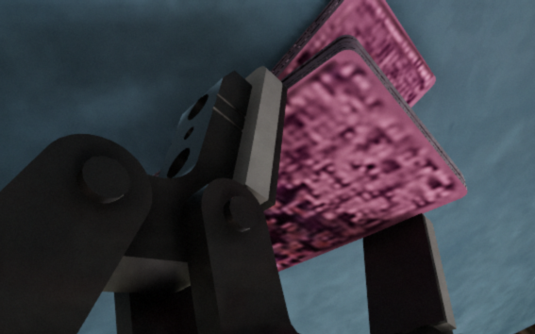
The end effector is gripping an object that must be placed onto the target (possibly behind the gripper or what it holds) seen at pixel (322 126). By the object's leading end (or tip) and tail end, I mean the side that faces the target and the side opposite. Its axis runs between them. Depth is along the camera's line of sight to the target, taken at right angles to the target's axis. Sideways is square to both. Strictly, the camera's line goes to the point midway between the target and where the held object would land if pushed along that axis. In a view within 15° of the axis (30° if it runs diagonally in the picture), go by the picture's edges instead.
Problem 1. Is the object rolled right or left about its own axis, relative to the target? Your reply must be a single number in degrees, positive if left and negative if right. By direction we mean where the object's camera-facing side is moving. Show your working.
Across its leading end, its midline runs from (212, 130) to (343, 231)
Matched to the target, that would run from (212, 130) to (343, 231)
So it's rolled about 0°
=> 0

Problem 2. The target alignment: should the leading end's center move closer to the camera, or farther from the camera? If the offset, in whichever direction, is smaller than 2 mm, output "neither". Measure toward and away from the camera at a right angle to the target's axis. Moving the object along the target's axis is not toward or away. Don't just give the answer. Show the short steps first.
Leading end at (286, 188), target at (322, 126)
Gap along the axis ≈ 29.0 mm
Pushed straight on, it lands at (255, 138)
Its miss has a component of 31.0 px closer to the camera
Scale that way ≈ 2.06 px/mm
Offset = 31.0 / 2.06 = 15.0 mm
=> Farther

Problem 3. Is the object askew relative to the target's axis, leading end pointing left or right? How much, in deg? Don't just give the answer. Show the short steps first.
Leading end at (286, 188)
10 mm back along its center line: (284, 213)
If it were straight, that would be at (299, 208)
The difference has a component of 15.1 px left
At about 3.37 px/mm, that's 15.1 / 3.37 = 4.5 mm
Its tail end leans asin(4.5 / 10) = 27° that way, so its leading end points right
=> 27° right

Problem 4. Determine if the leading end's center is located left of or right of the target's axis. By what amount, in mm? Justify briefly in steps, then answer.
Leading end at (286, 188), target at (322, 126)
Gap along the axis ≈ 29.0 mm
Pushed straight on, it lands at (255, 138)
Its miss has a component of 60.3 px left
Scale that way ≈ 2.68 px/mm
Offset = 60.3 / 2.68 = 22.5 mm
=> 22.5 mm left

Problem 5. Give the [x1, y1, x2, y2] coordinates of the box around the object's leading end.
[124, 28, 466, 269]

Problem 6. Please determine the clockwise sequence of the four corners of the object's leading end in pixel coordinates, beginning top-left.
(124, 196), (349, 28), (466, 179), (254, 269)

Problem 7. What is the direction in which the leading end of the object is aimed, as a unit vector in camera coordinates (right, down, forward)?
[0.04, -0.75, 0.65]

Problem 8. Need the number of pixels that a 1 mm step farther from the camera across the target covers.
1.9

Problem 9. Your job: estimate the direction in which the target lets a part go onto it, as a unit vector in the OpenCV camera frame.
[-0.41, -0.61, 0.67]

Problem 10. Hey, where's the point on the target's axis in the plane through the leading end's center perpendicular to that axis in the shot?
(360, 170)

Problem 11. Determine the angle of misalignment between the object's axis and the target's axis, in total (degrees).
28
